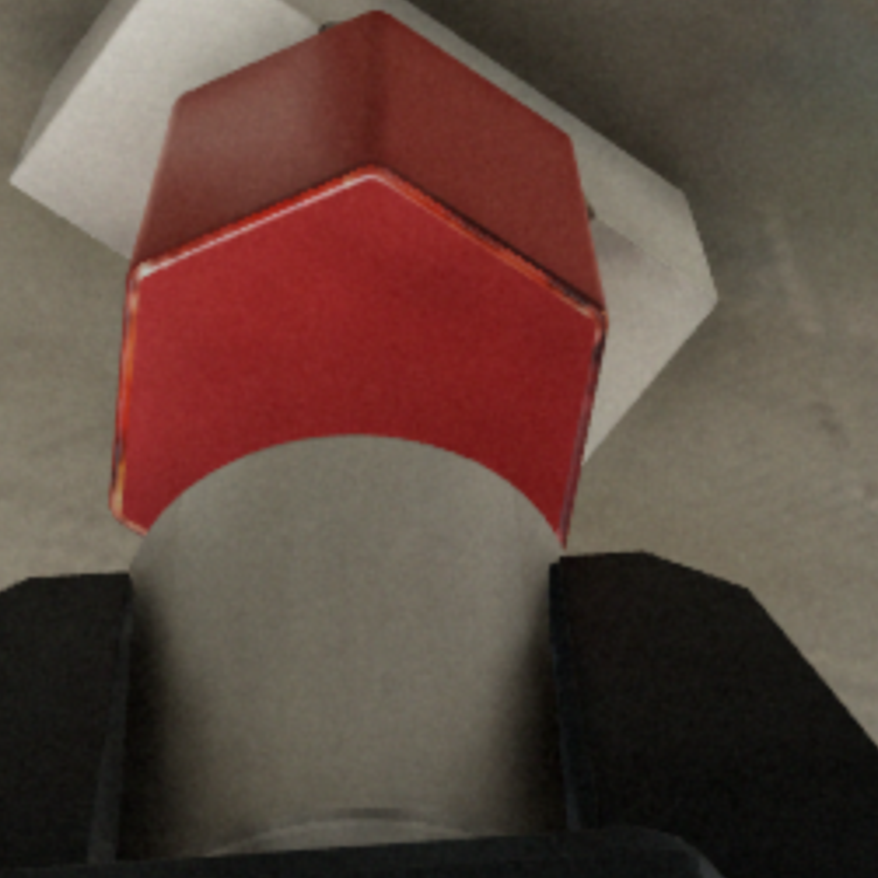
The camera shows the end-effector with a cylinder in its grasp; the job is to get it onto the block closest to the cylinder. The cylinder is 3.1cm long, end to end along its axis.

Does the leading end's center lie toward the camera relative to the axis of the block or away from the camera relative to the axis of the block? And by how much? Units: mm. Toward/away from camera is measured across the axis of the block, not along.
Toward, 2.9 mm

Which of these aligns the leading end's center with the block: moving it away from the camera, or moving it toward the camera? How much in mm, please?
Away, 2.9 mm

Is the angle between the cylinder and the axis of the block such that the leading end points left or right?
Left

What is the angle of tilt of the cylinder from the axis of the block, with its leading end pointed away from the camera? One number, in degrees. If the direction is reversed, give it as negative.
-12

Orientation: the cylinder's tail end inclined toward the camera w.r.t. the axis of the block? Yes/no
No
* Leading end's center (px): (349, 604)
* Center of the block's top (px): (356, 419)
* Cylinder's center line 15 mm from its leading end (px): (353, 780)
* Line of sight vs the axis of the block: 27 deg
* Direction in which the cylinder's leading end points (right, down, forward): [-0.05, -0.52, 0.85]
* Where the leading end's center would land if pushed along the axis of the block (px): (356, 385)
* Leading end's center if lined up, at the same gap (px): (349, 642)
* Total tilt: 12 deg
